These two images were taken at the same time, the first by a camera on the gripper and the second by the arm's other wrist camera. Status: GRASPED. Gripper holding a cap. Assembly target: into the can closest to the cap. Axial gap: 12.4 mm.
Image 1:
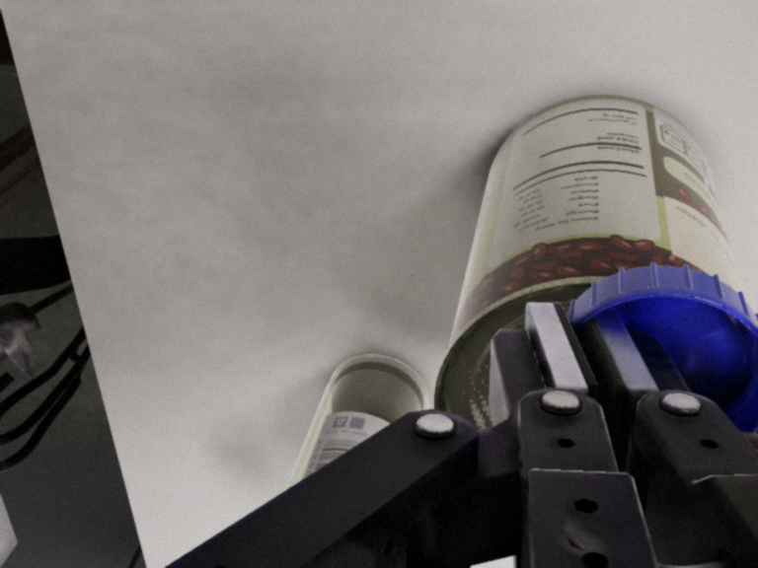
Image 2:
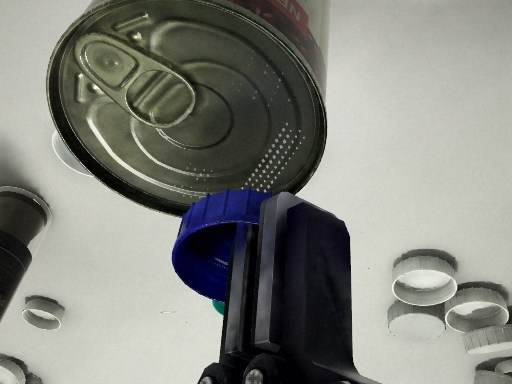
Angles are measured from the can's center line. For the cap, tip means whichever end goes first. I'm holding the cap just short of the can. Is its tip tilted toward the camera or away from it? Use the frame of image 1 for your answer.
Away from the camera.
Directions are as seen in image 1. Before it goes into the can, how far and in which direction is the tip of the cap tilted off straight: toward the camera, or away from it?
2.2° away from the camera
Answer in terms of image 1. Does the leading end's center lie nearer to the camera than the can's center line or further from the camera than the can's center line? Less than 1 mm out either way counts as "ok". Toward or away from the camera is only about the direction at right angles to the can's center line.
nearer
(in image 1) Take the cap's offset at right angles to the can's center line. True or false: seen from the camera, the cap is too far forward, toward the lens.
True
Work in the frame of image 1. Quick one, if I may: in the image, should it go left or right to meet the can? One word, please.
left
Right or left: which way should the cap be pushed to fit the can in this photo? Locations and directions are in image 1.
It should be pushed to the left.
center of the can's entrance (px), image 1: [596, 420]
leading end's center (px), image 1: [656, 348]
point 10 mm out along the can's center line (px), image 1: [596, 451]
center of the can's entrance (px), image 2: [185, 128]
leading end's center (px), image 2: [249, 234]
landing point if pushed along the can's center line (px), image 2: [254, 202]
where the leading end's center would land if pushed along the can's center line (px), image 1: [653, 312]
